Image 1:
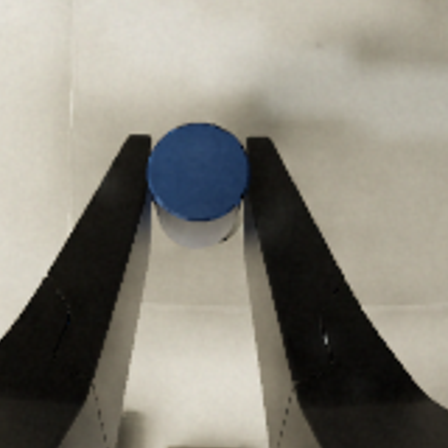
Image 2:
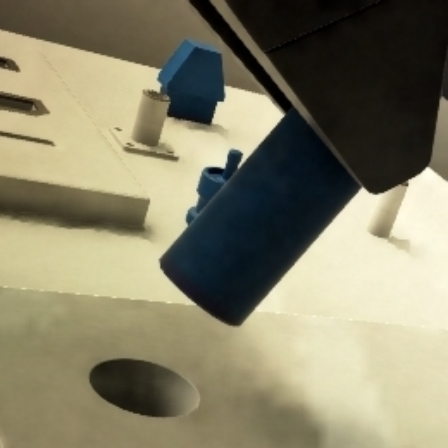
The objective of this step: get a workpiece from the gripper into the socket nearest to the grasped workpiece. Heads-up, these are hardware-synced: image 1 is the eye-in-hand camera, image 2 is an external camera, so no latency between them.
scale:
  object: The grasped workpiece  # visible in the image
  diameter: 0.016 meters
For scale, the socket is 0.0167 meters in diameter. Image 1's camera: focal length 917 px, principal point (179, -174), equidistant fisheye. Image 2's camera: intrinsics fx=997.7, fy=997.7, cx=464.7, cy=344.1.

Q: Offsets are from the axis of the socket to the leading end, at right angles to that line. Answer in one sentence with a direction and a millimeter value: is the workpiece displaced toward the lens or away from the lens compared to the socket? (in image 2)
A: It is displaced 4.4 mm away from the lens.
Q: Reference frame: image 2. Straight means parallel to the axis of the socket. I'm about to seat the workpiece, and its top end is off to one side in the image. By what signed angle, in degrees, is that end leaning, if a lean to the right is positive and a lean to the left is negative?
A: 23°
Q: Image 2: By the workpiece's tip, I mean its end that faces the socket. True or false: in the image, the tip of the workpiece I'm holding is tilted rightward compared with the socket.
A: False
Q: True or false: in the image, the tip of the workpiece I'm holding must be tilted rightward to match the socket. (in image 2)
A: True
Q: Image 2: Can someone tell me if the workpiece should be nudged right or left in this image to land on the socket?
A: It should be nudged left.
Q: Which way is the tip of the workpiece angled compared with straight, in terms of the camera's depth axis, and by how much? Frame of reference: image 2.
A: Toward the camera, 12°
